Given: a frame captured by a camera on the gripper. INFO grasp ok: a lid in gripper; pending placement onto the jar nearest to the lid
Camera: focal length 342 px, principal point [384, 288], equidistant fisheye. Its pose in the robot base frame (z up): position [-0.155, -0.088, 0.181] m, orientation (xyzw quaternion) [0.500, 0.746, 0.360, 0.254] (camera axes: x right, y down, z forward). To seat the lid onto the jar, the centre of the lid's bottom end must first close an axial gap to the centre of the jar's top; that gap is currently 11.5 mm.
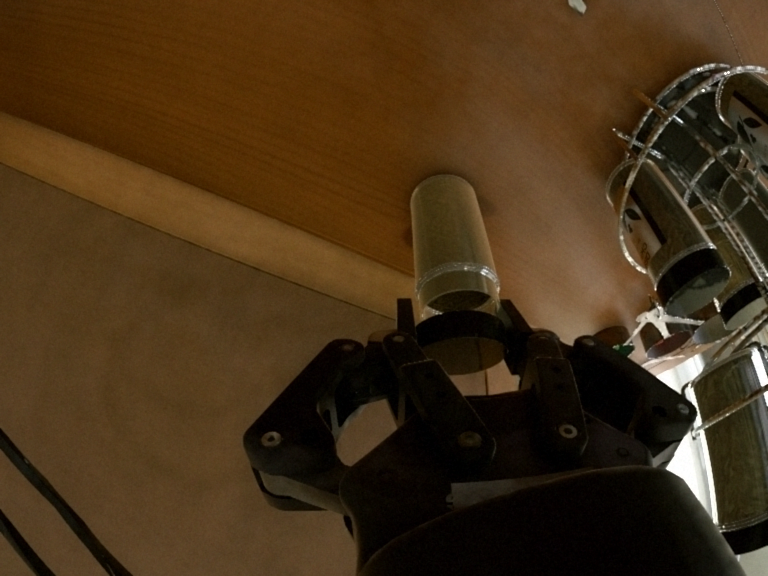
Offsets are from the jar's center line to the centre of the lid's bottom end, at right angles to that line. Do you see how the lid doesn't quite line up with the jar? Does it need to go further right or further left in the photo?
It needs to go further right.

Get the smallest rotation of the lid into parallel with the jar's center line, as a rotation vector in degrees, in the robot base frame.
[1, -2, 0]

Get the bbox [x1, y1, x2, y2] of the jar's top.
[419, 288, 500, 334]

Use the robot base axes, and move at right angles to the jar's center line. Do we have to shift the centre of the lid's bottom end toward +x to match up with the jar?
no

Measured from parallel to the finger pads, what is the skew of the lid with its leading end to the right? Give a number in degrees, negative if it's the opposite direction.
0

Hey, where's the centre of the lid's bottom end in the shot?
[457, 334]

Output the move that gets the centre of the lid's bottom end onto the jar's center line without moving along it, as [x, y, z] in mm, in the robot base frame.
[-1.6, 1.9, 0.0]

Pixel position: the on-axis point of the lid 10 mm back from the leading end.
[459, 354]

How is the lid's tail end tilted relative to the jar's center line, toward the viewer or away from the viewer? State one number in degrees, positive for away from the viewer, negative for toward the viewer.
2

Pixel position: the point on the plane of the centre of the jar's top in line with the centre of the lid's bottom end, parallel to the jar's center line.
[455, 314]

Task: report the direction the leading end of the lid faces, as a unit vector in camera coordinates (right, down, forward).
[0.02, -0.81, 0.58]

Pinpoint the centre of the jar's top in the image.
[460, 313]

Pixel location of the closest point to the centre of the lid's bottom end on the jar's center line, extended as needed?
[463, 333]

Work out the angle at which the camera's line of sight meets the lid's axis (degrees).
63

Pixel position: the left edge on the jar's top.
[420, 318]

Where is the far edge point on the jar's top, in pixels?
[462, 333]
